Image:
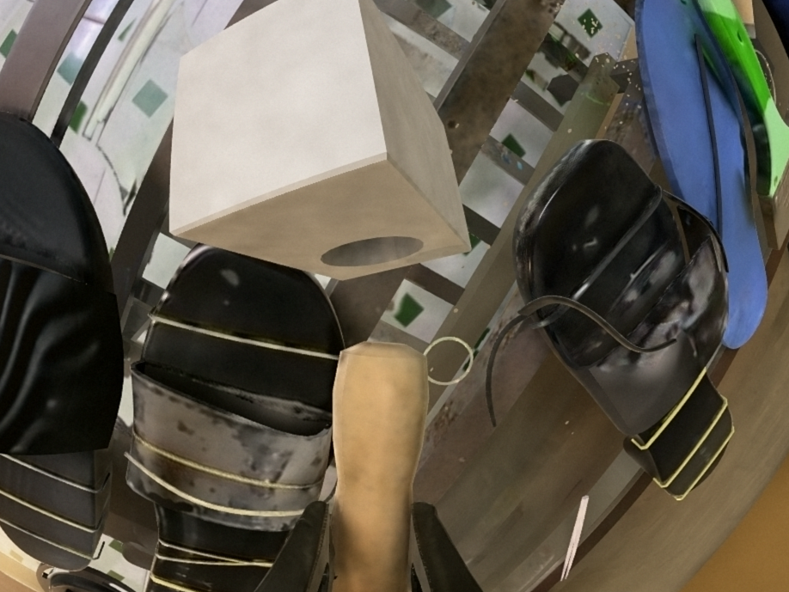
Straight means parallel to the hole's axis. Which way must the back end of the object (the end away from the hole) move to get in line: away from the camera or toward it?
Toward it
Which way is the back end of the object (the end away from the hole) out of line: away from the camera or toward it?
Away from the camera
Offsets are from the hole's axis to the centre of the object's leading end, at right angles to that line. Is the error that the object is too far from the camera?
Yes
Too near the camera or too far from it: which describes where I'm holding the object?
Too far from it.
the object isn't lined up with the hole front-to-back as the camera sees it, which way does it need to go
forward, toward the camera
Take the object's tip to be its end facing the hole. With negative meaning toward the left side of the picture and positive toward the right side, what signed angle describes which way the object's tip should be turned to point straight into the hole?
-12°
